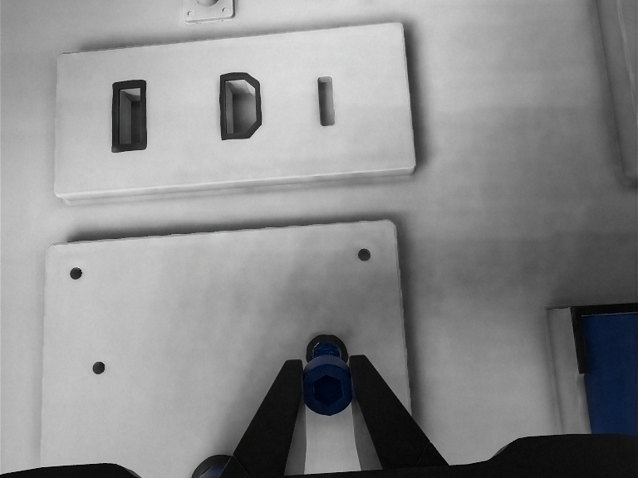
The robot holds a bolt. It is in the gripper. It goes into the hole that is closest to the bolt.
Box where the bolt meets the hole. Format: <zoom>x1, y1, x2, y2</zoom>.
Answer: <zoom>270, 330, 370, 430</zoom>
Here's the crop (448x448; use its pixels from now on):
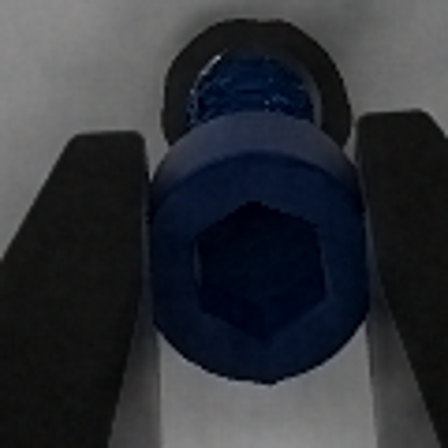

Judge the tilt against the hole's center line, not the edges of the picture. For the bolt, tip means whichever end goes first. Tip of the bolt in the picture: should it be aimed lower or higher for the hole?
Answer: lower

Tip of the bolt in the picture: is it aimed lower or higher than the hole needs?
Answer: higher
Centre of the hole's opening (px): (255, 111)
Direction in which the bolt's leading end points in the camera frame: [0.00, -0.08, 1.00]
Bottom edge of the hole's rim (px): (255, 181)
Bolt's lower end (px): (249, 115)
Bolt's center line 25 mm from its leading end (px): (257, 250)

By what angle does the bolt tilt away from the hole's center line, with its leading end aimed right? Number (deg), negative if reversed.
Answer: -4

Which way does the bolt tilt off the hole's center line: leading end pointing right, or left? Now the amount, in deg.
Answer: Left, 4°
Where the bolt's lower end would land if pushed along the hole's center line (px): (252, 112)
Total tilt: 15°
